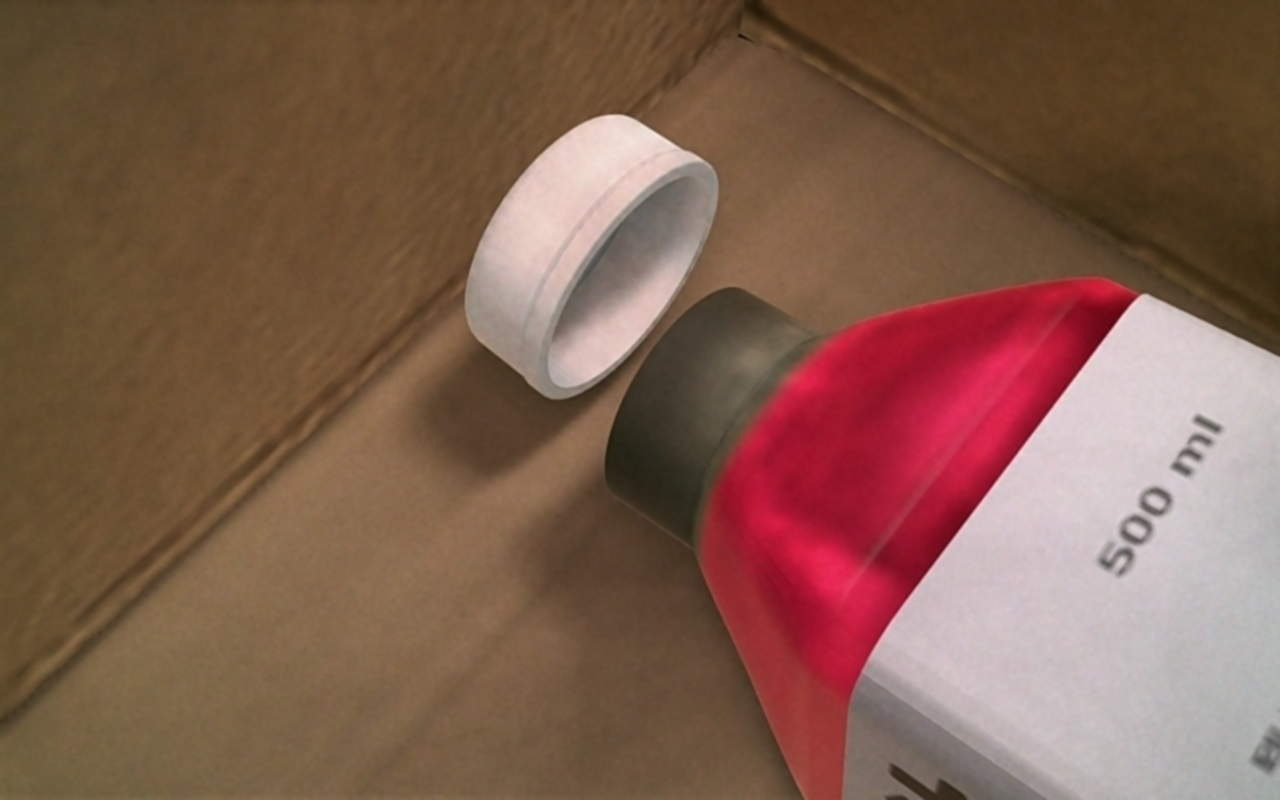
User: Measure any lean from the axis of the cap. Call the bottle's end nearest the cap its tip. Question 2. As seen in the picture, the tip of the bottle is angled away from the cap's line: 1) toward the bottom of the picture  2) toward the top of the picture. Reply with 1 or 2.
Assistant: 1
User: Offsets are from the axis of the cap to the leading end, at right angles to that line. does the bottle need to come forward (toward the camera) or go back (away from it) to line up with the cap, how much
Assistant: back, 2.2 mm
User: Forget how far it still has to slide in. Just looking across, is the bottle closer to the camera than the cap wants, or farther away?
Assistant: closer
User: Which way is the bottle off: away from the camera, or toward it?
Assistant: toward
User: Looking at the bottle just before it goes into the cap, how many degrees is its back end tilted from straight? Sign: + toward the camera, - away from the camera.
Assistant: +9°
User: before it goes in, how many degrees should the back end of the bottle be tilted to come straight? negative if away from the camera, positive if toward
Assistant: -9°
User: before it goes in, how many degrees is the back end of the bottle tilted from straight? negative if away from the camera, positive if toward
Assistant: +9°
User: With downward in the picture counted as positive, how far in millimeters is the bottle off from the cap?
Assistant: +8.7 mm
